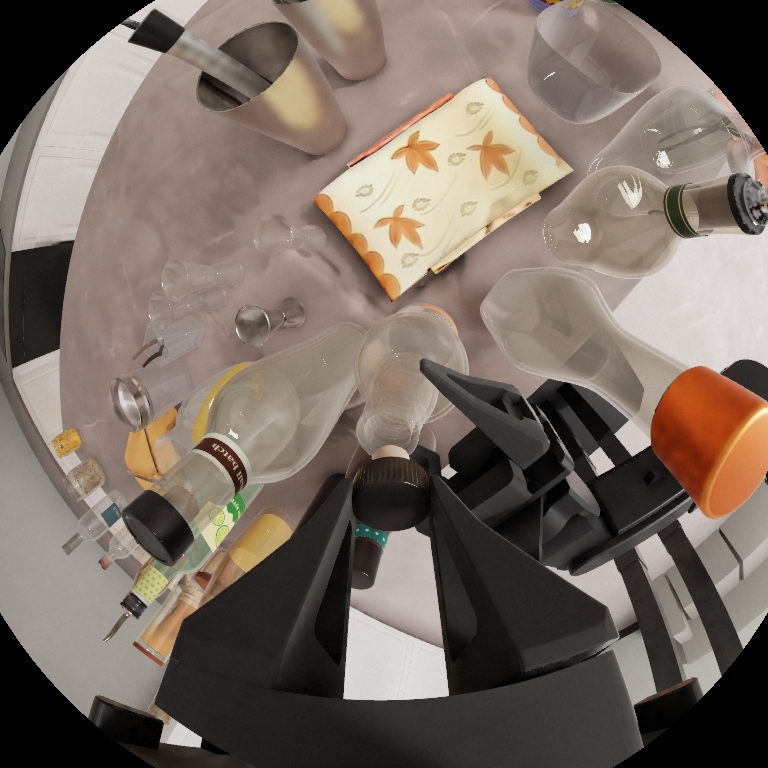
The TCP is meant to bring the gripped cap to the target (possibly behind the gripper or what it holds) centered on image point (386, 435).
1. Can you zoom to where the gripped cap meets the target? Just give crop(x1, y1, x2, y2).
crop(320, 350, 490, 520)
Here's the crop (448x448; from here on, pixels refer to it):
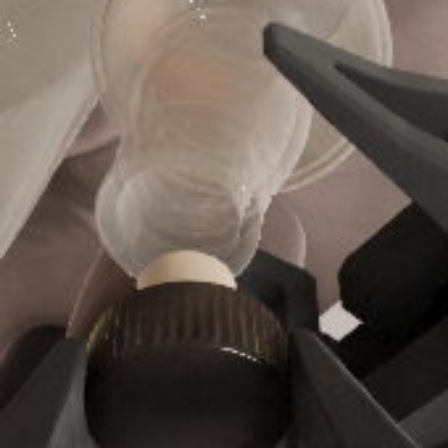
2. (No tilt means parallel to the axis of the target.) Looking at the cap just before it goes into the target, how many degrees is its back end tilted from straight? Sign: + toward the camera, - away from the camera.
-2°
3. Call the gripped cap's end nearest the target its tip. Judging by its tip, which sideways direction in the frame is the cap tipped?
Left
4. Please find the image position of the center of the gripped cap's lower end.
x=185, y=286
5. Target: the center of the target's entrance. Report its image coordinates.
x=175, y=225
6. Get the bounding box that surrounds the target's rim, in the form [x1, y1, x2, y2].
[112, 167, 239, 279]
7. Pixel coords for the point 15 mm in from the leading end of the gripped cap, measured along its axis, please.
x=187, y=353
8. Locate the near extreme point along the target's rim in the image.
x=193, y=170
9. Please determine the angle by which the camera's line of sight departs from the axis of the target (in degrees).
32
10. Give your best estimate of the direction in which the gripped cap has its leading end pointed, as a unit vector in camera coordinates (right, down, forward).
[0.00, -0.44, 0.90]
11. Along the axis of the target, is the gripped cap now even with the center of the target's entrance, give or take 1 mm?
no
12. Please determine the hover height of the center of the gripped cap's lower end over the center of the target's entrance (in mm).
19.2
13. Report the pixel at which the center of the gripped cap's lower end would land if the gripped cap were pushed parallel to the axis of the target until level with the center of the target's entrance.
x=204, y=224
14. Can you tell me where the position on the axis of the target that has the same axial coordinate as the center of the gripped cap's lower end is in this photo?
x=152, y=286
